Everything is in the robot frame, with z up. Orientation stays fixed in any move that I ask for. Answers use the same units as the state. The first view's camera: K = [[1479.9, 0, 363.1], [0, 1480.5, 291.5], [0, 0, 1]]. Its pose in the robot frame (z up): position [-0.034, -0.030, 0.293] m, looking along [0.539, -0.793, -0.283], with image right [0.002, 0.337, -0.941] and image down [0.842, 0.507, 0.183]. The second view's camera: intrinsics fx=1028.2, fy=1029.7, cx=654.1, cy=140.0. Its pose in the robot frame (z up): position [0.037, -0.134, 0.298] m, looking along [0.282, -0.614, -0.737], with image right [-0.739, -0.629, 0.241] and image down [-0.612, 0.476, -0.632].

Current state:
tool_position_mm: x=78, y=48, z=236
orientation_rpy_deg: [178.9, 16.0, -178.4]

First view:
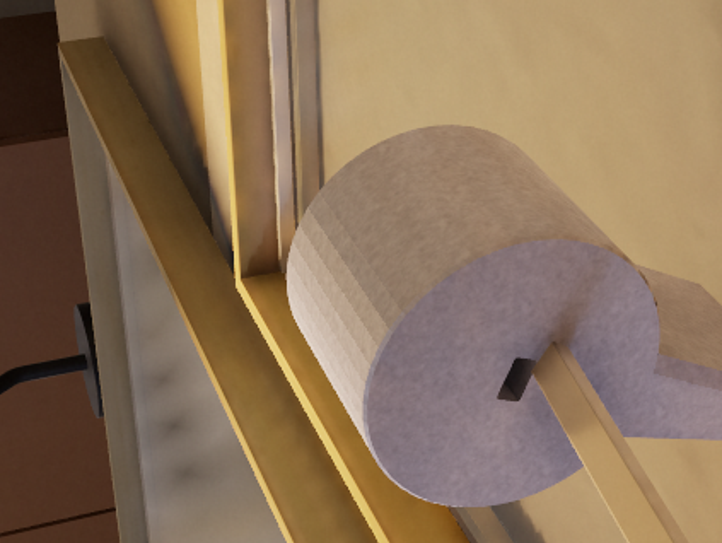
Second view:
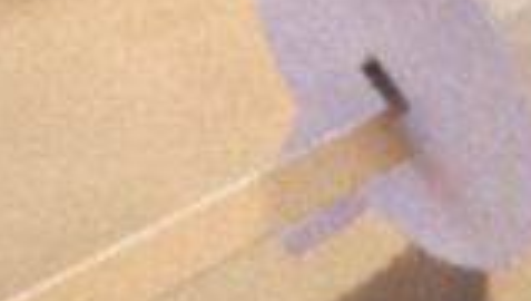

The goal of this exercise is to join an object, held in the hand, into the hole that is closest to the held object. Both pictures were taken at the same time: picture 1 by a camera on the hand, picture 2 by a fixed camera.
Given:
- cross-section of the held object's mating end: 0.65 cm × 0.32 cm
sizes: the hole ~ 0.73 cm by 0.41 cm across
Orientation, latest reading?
[178.9, 16.0, -178.4]

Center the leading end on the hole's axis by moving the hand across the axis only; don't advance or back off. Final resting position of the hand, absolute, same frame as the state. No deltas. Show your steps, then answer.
Now at x=78, y=48, z=236
Move by x=3, y=0, z=5
x: 78 + 3 = 81
y: 48 + 0 = 48
z: 236 + 5 = 241
Answer: x=81, y=48, z=241

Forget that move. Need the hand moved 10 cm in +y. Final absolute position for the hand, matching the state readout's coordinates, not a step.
x=78, y=148, z=236
